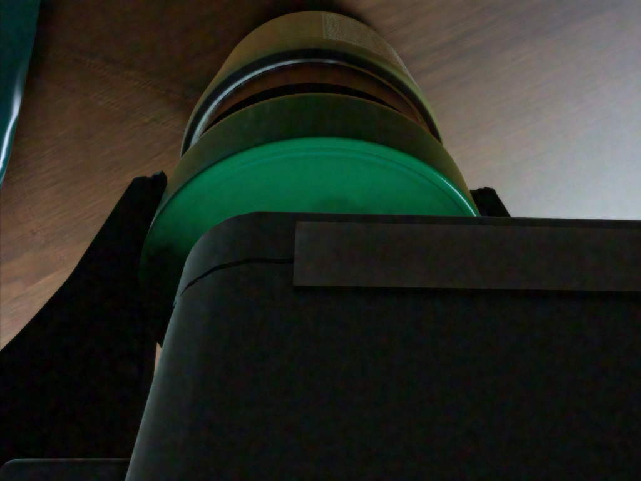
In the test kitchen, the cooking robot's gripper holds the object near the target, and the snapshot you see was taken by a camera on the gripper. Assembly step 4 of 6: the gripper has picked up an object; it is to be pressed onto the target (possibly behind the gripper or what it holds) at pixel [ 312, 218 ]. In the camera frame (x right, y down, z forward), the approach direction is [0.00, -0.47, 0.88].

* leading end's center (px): (316, 240)
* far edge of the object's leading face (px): (315, 354)
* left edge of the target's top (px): (174, 217)
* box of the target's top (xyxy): [174, 82, 449, 330]
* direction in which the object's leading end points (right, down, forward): [-0.02, -0.56, 0.83]
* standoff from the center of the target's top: 3.7 mm
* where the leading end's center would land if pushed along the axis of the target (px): (316, 233)
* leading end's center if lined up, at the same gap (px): (312, 226)

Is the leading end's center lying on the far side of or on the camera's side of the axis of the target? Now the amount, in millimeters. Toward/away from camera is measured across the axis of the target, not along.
far side, 3.4 mm

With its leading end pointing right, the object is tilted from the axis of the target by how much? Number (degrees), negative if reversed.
-1.0

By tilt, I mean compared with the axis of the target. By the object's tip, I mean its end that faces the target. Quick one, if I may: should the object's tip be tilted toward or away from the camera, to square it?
Away

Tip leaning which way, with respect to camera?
Toward the camera.
